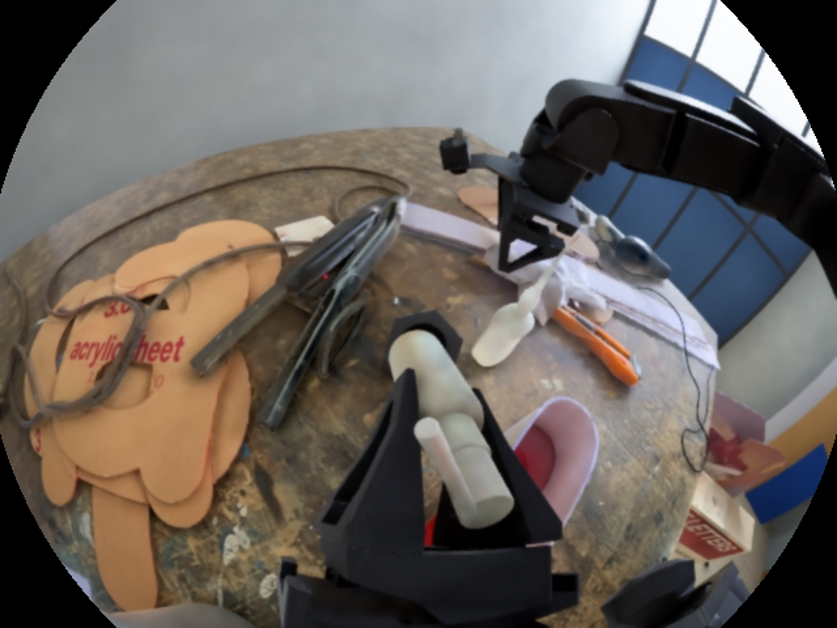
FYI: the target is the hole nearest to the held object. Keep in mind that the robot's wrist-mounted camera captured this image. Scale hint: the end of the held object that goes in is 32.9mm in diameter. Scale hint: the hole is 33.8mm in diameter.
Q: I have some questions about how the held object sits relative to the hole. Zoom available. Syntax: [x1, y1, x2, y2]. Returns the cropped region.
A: [240, 300, 510, 570]
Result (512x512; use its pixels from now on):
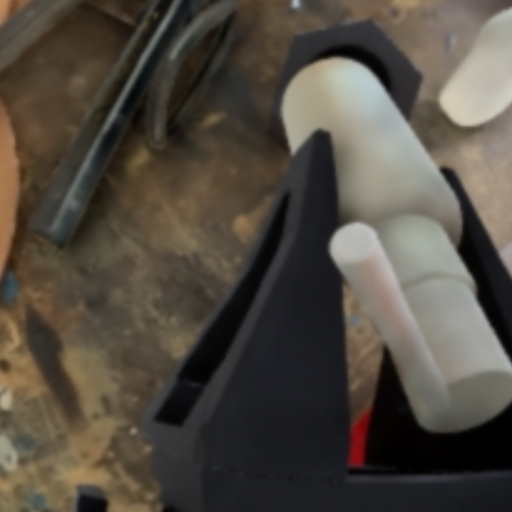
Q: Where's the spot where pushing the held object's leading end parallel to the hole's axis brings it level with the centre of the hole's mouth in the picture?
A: (330, 98)
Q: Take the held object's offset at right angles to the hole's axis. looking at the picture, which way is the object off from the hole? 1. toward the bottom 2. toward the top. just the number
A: 1
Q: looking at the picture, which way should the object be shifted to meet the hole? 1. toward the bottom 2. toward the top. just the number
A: 2
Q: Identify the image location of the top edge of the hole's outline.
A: (347, 44)
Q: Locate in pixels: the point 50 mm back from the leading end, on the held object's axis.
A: (369, 186)
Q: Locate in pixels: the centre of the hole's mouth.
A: (347, 93)
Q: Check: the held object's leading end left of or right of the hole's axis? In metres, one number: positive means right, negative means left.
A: -0.006
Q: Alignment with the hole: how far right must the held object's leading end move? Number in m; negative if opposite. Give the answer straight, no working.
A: 0.006
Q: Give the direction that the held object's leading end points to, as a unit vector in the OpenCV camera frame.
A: [-0.19, -0.29, 0.94]
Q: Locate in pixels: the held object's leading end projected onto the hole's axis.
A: (350, 97)
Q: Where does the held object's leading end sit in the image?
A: (332, 103)
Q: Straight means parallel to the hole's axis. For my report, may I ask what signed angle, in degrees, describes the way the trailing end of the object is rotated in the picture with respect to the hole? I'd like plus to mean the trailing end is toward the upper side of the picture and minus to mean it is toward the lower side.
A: -17°
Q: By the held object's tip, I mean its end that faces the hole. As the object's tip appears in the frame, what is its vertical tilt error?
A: Tip tilted up
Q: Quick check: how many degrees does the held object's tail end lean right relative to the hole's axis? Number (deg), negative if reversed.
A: 8
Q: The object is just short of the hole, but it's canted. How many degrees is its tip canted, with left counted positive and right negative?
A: +8°
